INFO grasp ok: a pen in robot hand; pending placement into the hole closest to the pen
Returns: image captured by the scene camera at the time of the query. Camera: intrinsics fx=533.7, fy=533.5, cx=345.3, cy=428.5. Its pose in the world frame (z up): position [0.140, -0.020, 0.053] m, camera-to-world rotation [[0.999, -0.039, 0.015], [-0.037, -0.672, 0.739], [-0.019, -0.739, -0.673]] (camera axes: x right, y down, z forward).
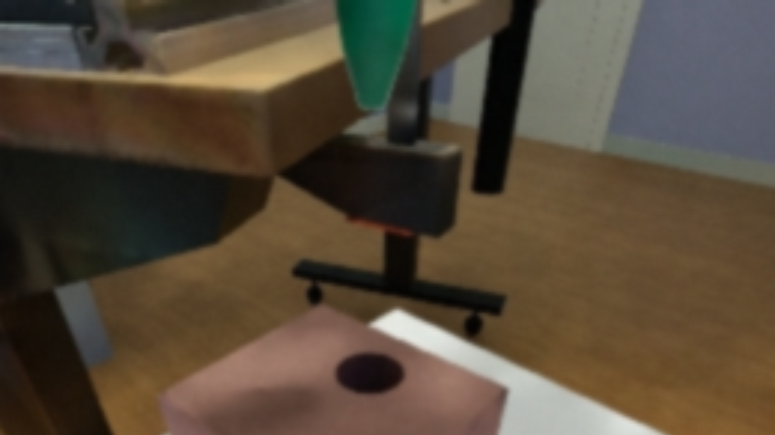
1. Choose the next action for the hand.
Swing the pen's top 7 degrees closer to the camera, pivoting on its lower end. Move the pen 4.0 mm closer to the camera. Then push it straight in.
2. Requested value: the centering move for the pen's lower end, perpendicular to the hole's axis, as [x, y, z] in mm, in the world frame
[-0.2, -4.0, 0.0]
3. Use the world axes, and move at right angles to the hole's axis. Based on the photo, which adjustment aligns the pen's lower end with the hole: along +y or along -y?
-y
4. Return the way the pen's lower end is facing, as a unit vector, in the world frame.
[-0.03, -0.12, -0.99]
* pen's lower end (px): (372, 108)
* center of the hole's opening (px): (369, 372)
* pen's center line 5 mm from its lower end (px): (373, 56)
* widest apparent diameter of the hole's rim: 69 px
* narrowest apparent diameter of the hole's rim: 41 px
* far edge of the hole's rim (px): (369, 352)
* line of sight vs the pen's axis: 85 degrees
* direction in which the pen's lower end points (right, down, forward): [0.00, 0.81, 0.58]
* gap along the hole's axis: 34.8 mm
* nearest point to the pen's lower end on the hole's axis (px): (373, 117)
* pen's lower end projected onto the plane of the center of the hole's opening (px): (369, 357)
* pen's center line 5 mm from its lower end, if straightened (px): (372, 56)
